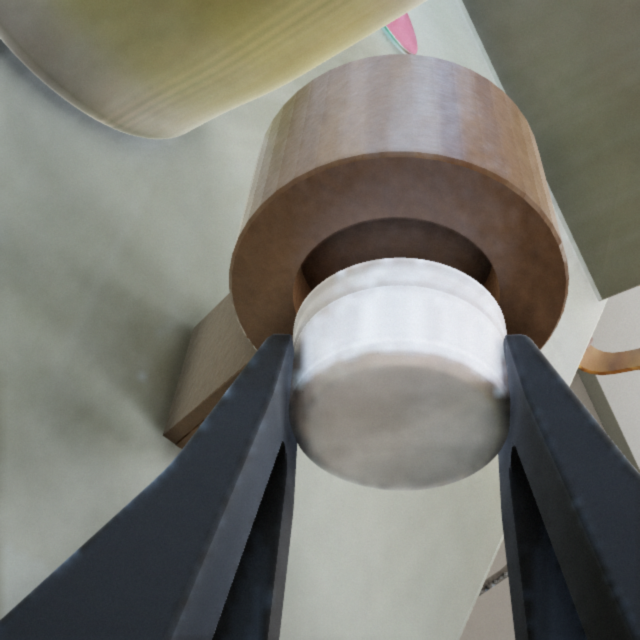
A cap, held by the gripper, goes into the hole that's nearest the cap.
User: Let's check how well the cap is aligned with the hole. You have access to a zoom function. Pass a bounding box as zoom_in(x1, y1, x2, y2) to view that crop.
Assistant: zoom_in(250, 80, 640, 470)
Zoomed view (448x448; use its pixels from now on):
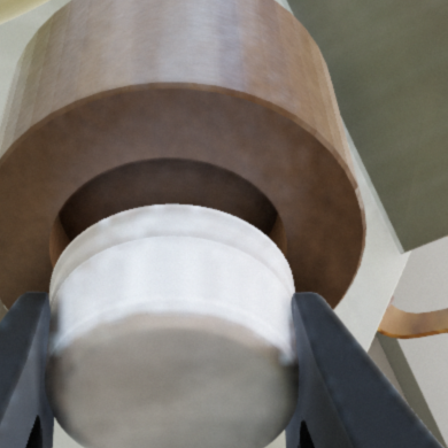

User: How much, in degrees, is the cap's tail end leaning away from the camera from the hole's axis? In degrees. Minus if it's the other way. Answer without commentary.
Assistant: 0

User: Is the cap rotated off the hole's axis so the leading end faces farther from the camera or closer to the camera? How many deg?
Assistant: 0 degrees

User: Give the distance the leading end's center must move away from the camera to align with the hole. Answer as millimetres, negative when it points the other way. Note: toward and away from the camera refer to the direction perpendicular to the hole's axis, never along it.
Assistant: 0
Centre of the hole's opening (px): x=166, y=254
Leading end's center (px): x=170, y=297
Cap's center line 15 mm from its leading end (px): x=171, y=386
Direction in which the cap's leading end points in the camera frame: [0.07, -0.68, 0.73]

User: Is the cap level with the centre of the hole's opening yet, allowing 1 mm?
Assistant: No
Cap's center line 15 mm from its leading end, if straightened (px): x=170, y=386
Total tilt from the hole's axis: 0 degrees
